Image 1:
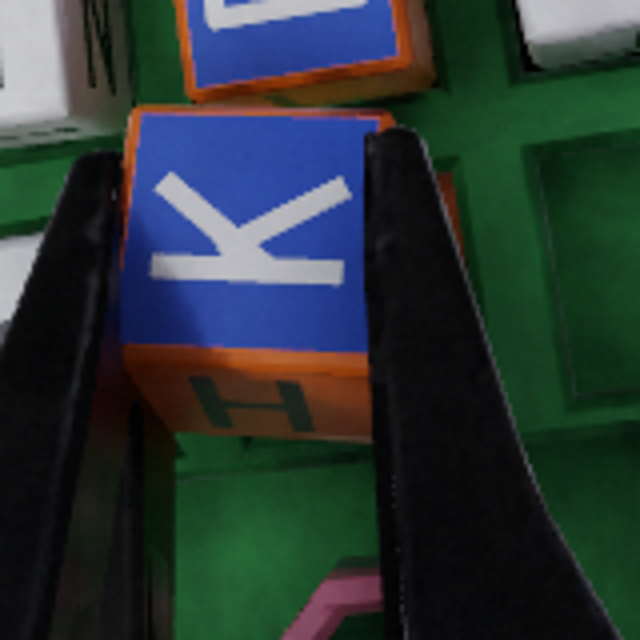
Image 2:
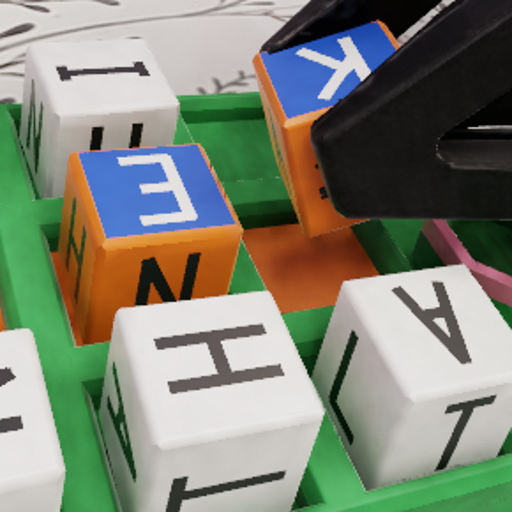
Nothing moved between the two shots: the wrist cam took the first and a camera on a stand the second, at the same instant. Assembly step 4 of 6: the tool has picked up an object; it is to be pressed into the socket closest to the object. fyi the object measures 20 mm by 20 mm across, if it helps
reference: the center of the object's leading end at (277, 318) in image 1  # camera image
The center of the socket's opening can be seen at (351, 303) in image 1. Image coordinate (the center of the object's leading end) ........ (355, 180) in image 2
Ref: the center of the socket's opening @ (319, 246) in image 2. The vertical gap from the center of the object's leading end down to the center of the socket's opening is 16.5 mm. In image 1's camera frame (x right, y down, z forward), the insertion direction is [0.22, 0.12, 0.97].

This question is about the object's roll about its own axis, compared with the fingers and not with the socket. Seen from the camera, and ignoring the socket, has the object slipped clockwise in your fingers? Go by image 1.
Yes
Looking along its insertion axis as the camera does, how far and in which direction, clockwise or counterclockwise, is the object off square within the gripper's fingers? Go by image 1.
It's 6° clockwise off square in the fingers.
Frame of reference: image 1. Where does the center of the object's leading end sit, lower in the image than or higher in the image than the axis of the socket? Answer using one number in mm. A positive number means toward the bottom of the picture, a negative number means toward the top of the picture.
0.6
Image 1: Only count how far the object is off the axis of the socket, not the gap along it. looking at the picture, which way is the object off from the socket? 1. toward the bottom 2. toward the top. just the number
1
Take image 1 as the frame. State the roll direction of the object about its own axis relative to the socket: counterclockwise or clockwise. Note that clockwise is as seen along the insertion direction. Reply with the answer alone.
Clockwise
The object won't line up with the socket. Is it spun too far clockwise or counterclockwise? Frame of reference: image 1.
It's spun 9° too far clockwise.
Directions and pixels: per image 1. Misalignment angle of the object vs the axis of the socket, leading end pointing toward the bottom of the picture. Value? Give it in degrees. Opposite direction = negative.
22
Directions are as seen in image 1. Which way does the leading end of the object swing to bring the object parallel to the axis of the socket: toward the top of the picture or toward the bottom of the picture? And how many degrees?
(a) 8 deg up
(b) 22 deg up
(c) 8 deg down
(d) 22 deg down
b
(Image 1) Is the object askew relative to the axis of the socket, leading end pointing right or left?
Left
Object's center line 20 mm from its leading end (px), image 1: (249, 227)
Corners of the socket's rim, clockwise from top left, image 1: (212, 195), (458, 158), (499, 417), (246, 447)
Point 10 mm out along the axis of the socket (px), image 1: (334, 308)
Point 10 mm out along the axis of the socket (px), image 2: (334, 198)
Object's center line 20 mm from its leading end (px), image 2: (334, 67)
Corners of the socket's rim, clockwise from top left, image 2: (226, 205), (353, 192), (417, 290), (279, 312)
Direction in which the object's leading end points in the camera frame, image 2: [0.16, 0.82, 0.54]
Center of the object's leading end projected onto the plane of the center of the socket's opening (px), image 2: (329, 263)
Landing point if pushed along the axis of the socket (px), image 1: (313, 309)
